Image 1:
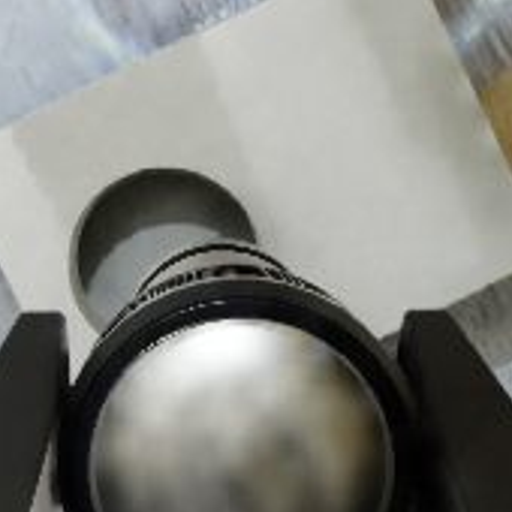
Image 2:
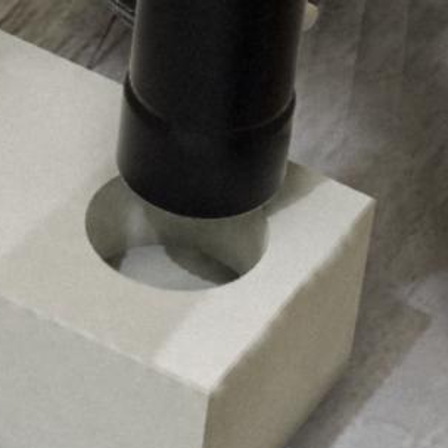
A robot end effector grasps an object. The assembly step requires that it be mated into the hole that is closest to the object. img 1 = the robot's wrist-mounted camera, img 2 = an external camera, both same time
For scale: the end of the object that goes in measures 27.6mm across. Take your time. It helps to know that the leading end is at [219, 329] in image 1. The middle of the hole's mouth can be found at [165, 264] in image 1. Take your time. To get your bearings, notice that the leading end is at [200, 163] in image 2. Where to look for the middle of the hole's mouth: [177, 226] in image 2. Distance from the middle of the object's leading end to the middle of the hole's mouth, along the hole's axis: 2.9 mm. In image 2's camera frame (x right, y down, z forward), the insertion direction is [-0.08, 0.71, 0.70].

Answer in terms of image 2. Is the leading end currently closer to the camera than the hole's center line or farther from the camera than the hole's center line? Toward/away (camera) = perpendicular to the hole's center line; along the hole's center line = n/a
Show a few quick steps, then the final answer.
Leading end at [200, 163], hole at [177, 226]
Gap along the axis ≈ 2.9 mm
Pushed straight in, it lands at [198, 177]
Its miss has a component of 51.8 px farther from the camera
Scale that way ≈ 4.17 px/mm
Offset = 51.8 / 4.17 = 12.4 mm
Answer: Farther
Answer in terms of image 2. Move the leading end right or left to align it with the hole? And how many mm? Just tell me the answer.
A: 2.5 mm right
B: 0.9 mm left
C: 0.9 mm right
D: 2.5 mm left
D
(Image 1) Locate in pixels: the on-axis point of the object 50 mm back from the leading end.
[227, 376]
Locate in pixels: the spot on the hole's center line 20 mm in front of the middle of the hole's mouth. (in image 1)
[162, 273]
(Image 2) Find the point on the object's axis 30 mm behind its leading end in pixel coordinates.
[219, 20]
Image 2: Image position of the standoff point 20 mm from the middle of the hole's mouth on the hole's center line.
[188, 133]
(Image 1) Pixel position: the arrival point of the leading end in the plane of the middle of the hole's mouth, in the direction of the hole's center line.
[219, 327]
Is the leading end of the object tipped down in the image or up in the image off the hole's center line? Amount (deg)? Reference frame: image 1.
Up, 1 deg
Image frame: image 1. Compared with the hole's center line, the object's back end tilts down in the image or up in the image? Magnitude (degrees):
Down, 1 deg
